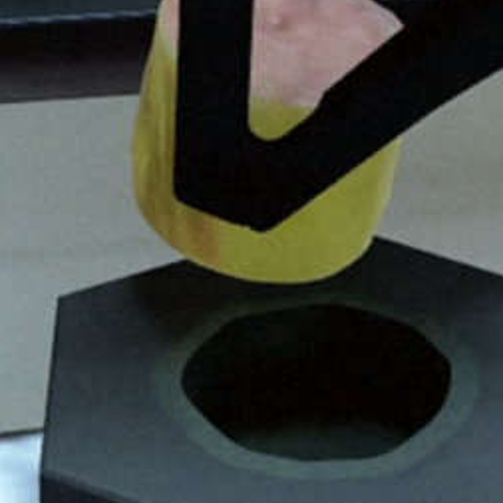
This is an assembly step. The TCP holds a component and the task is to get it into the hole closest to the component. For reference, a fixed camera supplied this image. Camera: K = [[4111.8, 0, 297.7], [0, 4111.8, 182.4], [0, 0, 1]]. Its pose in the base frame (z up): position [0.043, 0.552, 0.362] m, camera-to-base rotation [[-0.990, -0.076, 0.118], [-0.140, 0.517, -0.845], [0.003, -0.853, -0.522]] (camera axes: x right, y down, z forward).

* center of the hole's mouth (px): x=319, y=381
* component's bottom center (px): x=253, y=224
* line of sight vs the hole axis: 55.8 degrees
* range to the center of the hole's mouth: 58.4 cm
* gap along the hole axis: 14.7 mm
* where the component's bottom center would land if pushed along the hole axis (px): x=253, y=310
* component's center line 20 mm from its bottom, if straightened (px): x=252, y=105
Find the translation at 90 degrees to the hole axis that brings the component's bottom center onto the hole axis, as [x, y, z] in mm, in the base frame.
[-12.1, 16.8, 0.0]
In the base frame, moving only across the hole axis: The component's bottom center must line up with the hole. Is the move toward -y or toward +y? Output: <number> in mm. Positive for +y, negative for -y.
16.8
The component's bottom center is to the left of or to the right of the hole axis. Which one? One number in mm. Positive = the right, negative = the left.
-9.6
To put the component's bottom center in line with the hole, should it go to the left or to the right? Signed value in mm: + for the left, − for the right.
-9.6
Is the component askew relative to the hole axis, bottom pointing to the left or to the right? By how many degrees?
9.7 degrees left
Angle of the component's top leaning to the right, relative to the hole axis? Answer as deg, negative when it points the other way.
9.7
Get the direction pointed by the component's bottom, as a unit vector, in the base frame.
[0.17, 0.04, -0.99]
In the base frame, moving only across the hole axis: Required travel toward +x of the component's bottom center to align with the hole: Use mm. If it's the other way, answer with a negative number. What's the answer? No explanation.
-12.1
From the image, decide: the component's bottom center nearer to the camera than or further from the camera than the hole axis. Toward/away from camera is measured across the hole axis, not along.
further
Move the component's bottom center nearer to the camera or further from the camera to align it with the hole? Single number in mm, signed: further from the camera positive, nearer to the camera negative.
-18.3
